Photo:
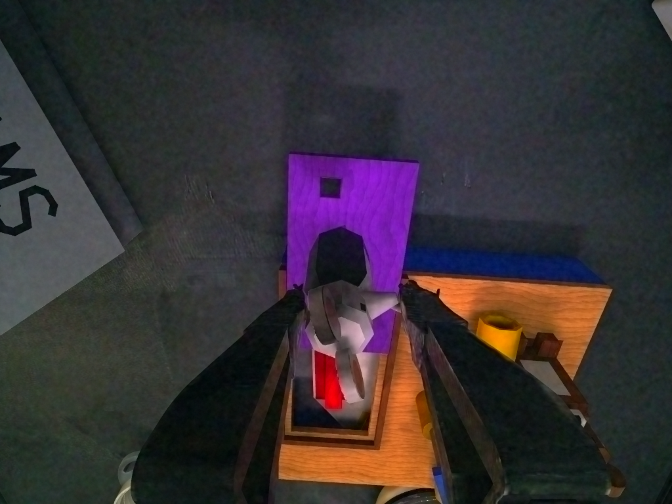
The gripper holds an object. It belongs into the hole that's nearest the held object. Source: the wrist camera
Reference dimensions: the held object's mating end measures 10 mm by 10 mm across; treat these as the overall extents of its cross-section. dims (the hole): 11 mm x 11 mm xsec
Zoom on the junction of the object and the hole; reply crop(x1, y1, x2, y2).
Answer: crop(280, 140, 410, 270)
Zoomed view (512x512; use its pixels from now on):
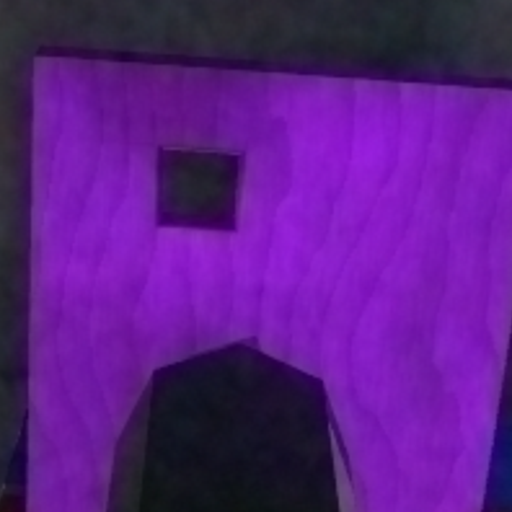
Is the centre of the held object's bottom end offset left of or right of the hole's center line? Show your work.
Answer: Leading end at [232, 367], hole at [199, 190]
Gap along the axis ≈ 28.2 mm
Pushed straight in, it lands at [234, 292]
Its miss has a component of 40.8 px right
Scale that way ≈ 6.76 px/mm
Offset = 40.8 / 6.76 = 6.0 mm
=> right
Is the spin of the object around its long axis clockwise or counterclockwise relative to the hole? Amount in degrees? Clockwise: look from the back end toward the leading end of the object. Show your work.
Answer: Across its leading end, its midline runs from [203, 376] to [261, 358]
Matched to the hole, that would run from [202, 365] to [262, 369]
So it's rolled about 23° counterclockwise
=> counterclockwise, 23°
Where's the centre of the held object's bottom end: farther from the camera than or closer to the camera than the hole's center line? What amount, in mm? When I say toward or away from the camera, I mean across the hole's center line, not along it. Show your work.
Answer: Leading end at [232, 367], hole at [199, 190]
Gap along the axis ≈ 28.2 mm
Pushed straight in, it lands at [234, 292]
Its miss has a component of 99.0 px farther from the camera
Scale that way ≈ 6.44 px/mm
Offset = 99.0 / 6.44 = 15.4 mm
=> farther, 15.4 mm
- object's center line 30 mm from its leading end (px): [232, 472]
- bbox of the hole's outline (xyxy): [157, 148, 242, 232]
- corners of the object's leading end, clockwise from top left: [193, 349], [251, 331], [270, 384], [213, 401]
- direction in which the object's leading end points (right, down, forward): [0.01, -0.45, 0.89]
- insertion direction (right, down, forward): [0.02, -0.44, 0.90]
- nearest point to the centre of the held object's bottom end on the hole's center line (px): [193, 255]
